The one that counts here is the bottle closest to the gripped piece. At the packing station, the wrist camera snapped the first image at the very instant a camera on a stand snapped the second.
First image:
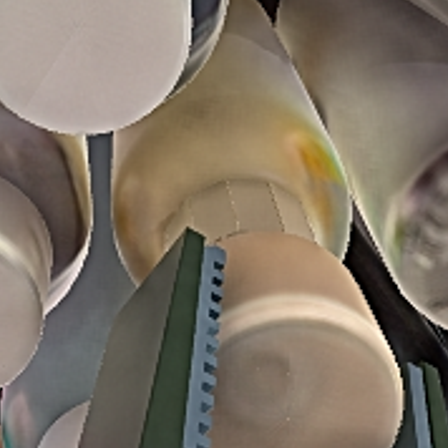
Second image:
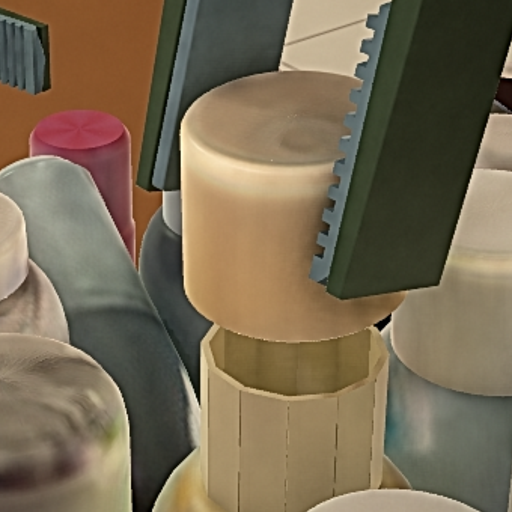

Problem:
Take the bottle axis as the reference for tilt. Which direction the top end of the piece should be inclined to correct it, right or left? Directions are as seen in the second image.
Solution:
It should be inclined to the right.

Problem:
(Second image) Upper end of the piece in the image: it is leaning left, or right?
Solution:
left

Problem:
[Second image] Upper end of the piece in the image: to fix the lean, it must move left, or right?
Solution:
right

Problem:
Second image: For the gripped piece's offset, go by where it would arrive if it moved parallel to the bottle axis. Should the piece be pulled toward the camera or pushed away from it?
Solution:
pushed

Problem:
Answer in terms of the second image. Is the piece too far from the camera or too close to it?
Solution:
Too close to the camera, by 3 mm.

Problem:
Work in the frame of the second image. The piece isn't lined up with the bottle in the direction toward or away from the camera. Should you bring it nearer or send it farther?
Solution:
Farther

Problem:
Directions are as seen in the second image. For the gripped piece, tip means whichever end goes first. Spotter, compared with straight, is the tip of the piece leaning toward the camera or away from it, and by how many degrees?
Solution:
Away from the camera, 1.7°
